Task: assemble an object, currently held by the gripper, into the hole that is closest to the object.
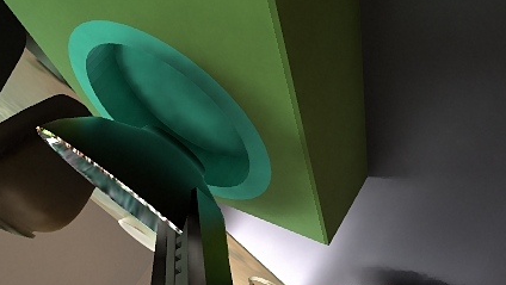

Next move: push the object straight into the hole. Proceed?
Not yet. Swing the object's tail end 7° towards the camera, pivoting on its leading end. Shift the object 9.2 mm left and 3.4 mm towards the camera. Then slide it straight in.
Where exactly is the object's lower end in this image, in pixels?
(175, 150)
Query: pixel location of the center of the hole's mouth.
(164, 125)
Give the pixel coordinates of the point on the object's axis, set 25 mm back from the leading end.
(134, 202)
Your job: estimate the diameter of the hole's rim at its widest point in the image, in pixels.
202 px
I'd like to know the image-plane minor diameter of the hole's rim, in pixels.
83 px
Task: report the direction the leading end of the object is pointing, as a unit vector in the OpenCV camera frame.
[0.61, -0.78, 0.16]
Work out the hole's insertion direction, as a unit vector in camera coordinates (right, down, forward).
[0.57, -0.77, 0.28]
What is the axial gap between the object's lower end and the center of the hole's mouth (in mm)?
3.9 mm
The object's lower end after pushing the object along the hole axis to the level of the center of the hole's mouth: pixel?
(180, 143)
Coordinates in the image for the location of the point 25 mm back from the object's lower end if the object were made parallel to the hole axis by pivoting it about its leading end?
(135, 201)
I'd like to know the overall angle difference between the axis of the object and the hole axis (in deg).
7°
